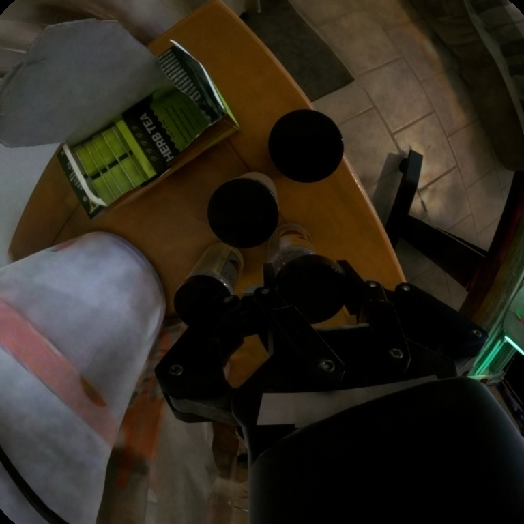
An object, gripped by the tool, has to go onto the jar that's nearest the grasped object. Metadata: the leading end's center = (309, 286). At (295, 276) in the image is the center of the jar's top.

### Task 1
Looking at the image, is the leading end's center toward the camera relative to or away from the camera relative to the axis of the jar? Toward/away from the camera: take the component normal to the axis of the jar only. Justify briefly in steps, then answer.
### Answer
Leading end at (309, 286), jar at (295, 276)
Gap along the axis ≈ 26.0 mm
Pushed straight on, it lands at (305, 268)
Its miss has a component of 6.0 px toward the camera
Scale that way ≈ 1.22 px/mm
Offset = 6.0 / 1.22 = 4.9 mm
=> toward
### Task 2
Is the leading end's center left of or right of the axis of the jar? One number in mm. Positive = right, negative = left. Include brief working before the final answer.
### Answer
Leading end at (309, 286), jar at (295, 276)
Gap along the axis ≈ 26.0 mm
Pushed straight on, it lands at (305, 268)
Its miss has a component of 11.3 px right
Scale that way ≈ 1.36 px/mm
Offset = 11.3 / 1.36 = 8.3 mm
=> 8.3
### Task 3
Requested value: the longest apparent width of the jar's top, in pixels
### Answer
58 px
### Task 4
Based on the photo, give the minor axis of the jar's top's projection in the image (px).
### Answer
52 px
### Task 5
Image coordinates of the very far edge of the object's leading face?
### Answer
(313, 313)
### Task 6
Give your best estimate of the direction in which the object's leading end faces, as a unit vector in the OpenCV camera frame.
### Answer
[0.03, -0.46, 0.89]
